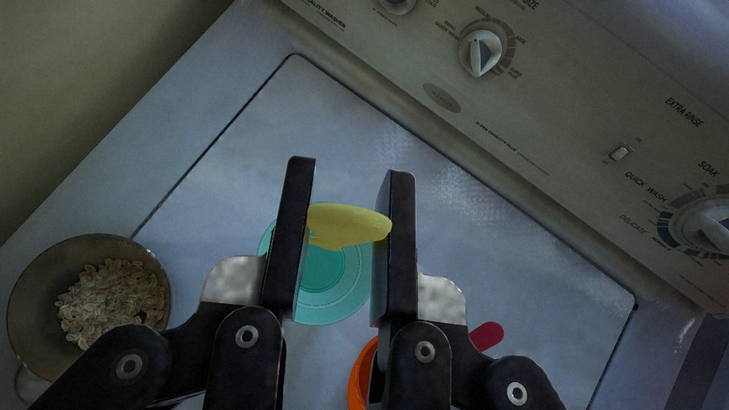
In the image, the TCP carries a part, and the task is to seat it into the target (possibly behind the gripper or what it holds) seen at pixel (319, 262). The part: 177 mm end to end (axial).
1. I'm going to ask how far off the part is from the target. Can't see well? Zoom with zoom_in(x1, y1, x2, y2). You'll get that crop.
zoom_in(180, 120, 430, 370)
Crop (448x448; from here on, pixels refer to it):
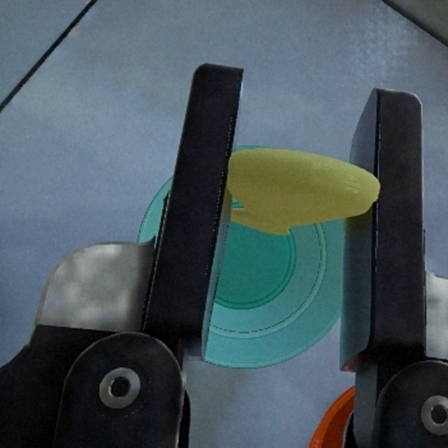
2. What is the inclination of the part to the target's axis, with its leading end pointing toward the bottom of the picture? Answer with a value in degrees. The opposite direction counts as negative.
0
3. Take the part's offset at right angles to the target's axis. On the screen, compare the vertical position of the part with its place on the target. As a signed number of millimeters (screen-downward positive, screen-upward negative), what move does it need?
+8.1 mm
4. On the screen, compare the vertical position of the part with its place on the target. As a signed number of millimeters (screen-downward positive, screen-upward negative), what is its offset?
-8.1 mm
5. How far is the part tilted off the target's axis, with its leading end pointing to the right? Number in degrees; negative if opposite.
+1
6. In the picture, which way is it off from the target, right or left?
right
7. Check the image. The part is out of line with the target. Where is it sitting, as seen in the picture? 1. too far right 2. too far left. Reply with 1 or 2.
1
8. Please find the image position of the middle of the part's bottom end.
(273, 232)
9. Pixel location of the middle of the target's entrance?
(249, 254)
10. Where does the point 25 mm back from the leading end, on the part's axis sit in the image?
(276, 230)
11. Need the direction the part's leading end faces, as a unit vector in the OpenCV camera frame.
[-0.13, 0.16, 0.98]
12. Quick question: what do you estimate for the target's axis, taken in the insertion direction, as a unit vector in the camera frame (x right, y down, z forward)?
[-0.15, 0.16, 0.98]
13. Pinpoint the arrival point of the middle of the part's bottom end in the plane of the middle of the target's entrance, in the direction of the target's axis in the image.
(272, 233)
